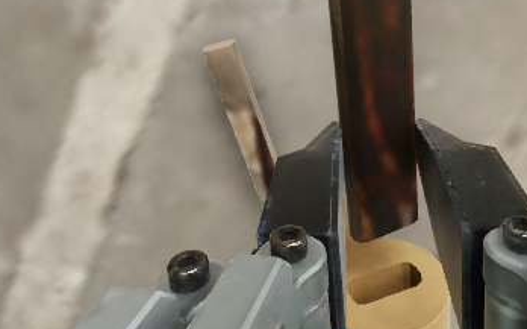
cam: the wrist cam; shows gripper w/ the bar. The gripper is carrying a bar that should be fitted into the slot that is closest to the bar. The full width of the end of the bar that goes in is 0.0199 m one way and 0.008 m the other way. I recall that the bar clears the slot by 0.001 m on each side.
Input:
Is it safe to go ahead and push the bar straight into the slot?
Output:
No. Turn the bar 6° clockwise, as seen from its back end. Then slide it straight in.
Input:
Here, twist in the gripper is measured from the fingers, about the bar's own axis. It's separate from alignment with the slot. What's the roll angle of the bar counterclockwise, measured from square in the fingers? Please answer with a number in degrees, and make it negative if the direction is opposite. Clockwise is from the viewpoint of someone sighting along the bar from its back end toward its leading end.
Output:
+26
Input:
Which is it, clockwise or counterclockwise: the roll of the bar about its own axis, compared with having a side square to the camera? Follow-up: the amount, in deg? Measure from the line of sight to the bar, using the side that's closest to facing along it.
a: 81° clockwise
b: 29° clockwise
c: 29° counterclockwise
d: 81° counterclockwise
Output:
c
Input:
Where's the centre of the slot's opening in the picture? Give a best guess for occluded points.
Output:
[384, 282]
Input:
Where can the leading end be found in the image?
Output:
[383, 224]
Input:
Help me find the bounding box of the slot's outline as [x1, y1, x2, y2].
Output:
[347, 262, 422, 304]
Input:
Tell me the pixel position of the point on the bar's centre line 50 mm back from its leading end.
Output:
[373, 53]
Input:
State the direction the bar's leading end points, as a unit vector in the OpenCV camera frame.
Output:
[0.08, 0.93, 0.35]
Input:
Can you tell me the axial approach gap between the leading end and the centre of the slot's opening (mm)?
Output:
20.6 mm
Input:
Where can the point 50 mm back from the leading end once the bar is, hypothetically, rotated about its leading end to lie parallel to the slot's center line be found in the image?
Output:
[374, 53]
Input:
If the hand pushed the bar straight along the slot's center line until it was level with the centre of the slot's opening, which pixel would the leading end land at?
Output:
[386, 282]
